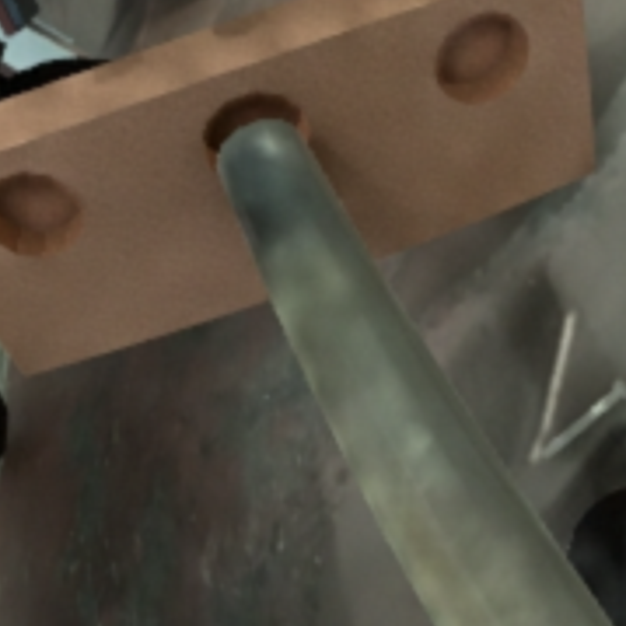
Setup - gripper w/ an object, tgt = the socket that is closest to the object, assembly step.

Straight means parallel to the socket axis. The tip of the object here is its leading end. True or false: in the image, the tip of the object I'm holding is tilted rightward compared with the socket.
False

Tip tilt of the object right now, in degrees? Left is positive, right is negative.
+5°

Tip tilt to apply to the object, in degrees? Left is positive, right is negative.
-5°

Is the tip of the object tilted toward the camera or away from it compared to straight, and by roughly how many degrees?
Toward the camera, 11°

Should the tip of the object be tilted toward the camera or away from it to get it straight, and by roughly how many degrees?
Away from the camera, 11°
